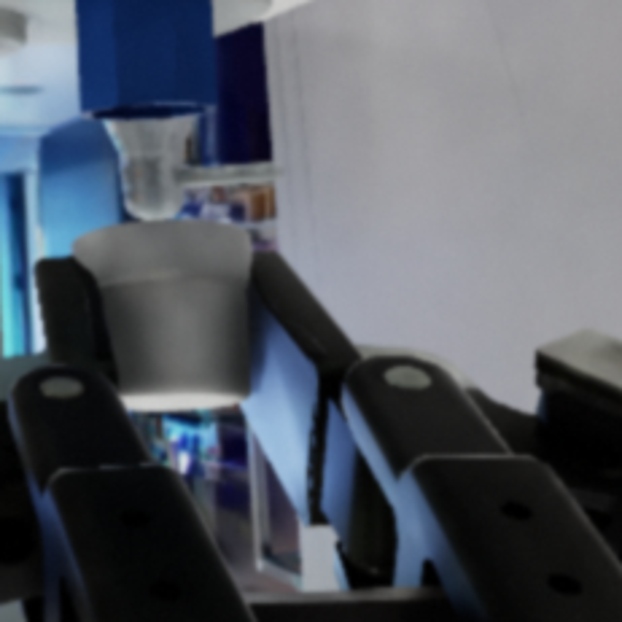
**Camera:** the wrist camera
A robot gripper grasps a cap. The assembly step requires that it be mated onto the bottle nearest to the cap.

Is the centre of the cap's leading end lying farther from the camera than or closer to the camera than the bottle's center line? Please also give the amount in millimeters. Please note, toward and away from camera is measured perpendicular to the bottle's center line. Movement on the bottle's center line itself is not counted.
Hard to tell from this view: probably between 3 mm closer and 10 mm farther. I'd look again from closer, or from another side.
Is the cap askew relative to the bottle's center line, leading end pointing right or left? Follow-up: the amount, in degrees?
1° left
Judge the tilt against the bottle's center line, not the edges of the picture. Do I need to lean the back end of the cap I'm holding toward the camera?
No.
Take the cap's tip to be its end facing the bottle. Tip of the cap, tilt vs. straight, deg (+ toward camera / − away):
-13°
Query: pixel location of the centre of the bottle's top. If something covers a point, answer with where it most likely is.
(148, 113)
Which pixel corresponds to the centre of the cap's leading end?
(159, 241)
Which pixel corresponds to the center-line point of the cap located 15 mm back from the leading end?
(167, 345)
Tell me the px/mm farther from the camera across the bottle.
0.9
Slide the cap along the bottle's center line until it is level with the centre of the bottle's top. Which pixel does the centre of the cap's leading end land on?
(151, 117)
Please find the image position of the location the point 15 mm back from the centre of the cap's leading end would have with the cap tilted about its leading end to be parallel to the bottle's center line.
(165, 346)
